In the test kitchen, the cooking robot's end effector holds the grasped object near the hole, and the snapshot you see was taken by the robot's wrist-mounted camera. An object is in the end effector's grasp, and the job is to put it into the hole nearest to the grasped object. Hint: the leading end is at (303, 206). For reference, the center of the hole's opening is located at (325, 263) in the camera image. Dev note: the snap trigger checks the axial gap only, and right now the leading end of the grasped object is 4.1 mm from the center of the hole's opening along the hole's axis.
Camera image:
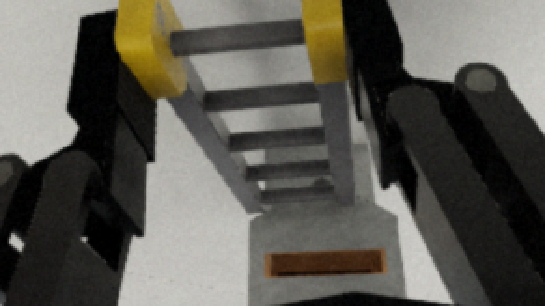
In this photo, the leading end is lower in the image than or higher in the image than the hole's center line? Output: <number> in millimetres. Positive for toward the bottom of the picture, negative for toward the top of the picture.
-17
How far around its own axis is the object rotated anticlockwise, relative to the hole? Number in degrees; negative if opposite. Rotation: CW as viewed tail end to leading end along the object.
1
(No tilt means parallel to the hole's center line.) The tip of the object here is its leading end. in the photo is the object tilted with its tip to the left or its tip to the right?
right
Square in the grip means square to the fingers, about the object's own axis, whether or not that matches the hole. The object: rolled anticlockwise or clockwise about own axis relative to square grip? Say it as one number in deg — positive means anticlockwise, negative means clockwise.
-6
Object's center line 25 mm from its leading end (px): (294, 184)
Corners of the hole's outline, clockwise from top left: (269, 254), (380, 249), (382, 272), (269, 276)
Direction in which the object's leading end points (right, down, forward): [0.12, 0.51, 0.85]
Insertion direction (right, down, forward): [0.05, 0.51, 0.86]
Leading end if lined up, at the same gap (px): (325, 261)
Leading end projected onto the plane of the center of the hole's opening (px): (303, 209)
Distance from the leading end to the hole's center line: 19 mm
